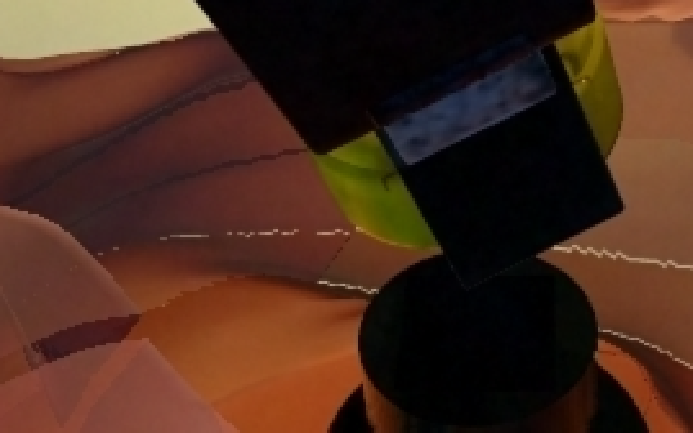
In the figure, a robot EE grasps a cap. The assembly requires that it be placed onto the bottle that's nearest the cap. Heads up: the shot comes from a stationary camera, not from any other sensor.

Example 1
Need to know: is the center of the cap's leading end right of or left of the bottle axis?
Right
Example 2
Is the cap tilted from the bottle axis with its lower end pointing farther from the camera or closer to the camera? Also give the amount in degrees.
Farther, 3 degrees
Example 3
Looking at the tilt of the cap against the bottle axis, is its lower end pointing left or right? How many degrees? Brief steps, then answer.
Lower end at (475, 133)
10 mm back along its center line: (452, 77)
If it were straight, that would be at (471, 71)
The difference has a component of 19.7 px left
At about 7.9 px/mm, that's 19.7 / 7.9 = 2.5 mm
Its back end leans asin(2.5 / 10) = 14° that way, so its lower end points right
Answer: Right, 14 degrees
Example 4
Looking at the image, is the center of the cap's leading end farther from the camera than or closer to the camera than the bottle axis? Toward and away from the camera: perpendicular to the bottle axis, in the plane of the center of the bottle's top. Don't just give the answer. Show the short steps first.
Lower end at (475, 133), bottle at (477, 330)
Gap along the axis ≈ 26.5 mm
Pushed straight on, it lands at (484, 280)
Its miss has a component of 50.2 px farther from the camera
Scale that way ≈ 5.26 px/mm
Offset = 50.2 / 5.26 = 9.5 mm
Answer: Farther
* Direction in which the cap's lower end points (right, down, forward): [0.27, 0.76, 0.59]
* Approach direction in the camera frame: [0.03, 0.83, 0.56]
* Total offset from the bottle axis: 9.6 mm
